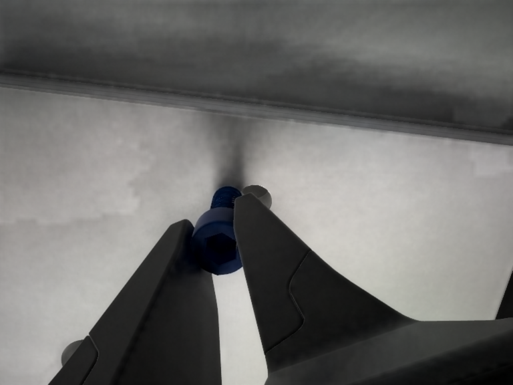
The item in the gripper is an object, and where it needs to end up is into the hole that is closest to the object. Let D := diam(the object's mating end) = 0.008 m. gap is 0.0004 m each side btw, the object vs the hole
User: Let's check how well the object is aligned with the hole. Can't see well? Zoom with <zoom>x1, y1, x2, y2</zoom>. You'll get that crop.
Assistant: <zoom>130, 120, 290, 280</zoom>
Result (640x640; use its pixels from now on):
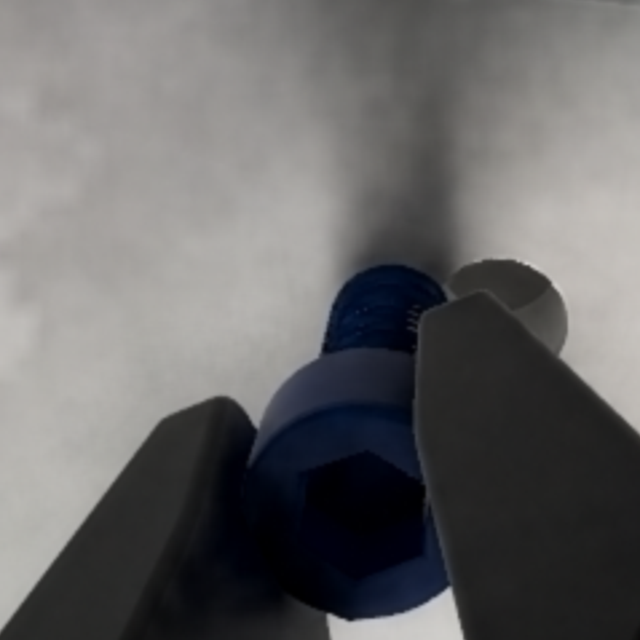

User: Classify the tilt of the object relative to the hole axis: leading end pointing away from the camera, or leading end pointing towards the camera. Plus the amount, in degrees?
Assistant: 0 deg

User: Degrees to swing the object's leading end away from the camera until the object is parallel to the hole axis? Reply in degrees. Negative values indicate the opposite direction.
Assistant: 0
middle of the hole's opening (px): [498, 324]
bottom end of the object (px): [392, 318]
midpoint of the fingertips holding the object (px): [352, 432]
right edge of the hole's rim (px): [566, 329]
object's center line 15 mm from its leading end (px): [377, 411]
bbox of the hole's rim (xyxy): [431, 260, 565, 387]
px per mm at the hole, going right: 15.1
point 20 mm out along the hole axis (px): [498, 455]
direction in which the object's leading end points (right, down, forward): [0.00, -0.34, 0.94]

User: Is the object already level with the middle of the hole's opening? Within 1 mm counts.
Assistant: yes
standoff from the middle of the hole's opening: 0.5 mm
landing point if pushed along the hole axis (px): [392, 315]
